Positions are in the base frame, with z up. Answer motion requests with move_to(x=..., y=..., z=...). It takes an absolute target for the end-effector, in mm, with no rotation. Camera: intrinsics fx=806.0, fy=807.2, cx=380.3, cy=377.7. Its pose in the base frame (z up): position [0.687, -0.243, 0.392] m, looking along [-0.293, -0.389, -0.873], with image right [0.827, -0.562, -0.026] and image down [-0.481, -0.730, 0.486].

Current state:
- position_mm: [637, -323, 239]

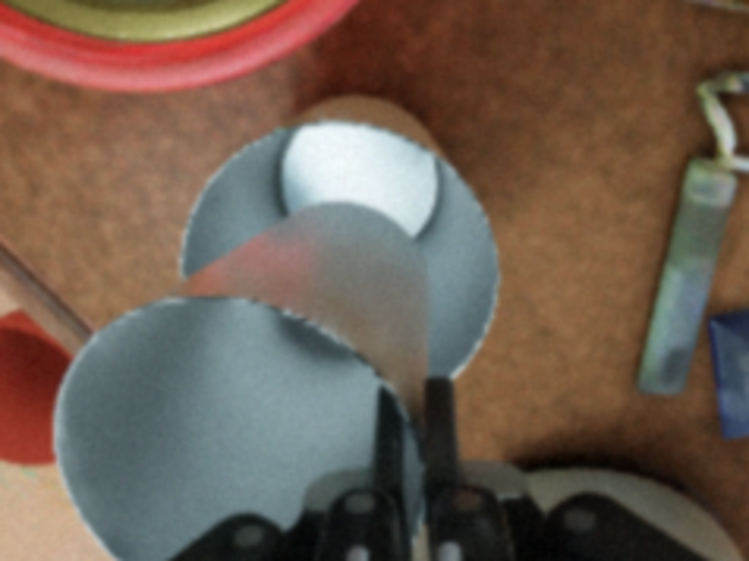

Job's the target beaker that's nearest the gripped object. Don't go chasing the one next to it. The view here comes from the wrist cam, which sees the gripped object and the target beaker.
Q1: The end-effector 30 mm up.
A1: move_to(x=637, y=-323, z=269)

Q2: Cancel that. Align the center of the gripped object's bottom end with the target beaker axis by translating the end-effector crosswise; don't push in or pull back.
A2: move_to(x=632, y=-325, z=239)
